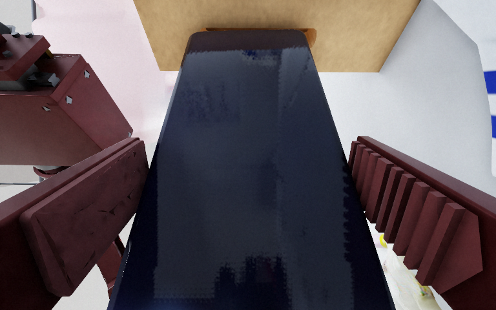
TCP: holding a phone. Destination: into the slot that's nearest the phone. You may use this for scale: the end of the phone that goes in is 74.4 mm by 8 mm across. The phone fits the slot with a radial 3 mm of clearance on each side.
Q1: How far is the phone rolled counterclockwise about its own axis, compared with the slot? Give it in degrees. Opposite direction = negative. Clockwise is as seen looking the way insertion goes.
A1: +1
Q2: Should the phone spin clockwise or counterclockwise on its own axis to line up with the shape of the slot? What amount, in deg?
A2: Clockwise, 1°
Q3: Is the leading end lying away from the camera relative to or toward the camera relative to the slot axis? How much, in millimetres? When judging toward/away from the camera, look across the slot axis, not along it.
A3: Toward, 5.5 mm
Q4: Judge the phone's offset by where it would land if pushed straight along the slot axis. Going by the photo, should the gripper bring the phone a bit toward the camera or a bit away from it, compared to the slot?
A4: A bit away from the camera, 5.5 mm.
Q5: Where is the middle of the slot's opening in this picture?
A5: (257, 38)
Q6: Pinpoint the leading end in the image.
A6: (246, 34)
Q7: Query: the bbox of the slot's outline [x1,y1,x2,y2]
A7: [199, 27, 316, 48]
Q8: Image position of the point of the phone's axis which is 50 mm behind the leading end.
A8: (247, 81)
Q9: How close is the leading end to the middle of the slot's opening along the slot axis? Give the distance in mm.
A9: 5.1 mm
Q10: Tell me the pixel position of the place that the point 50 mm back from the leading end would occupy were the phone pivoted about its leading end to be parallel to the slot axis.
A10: (246, 82)
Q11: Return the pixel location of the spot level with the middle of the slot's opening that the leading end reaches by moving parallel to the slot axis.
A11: (246, 30)
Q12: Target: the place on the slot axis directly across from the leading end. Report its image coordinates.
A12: (258, 42)
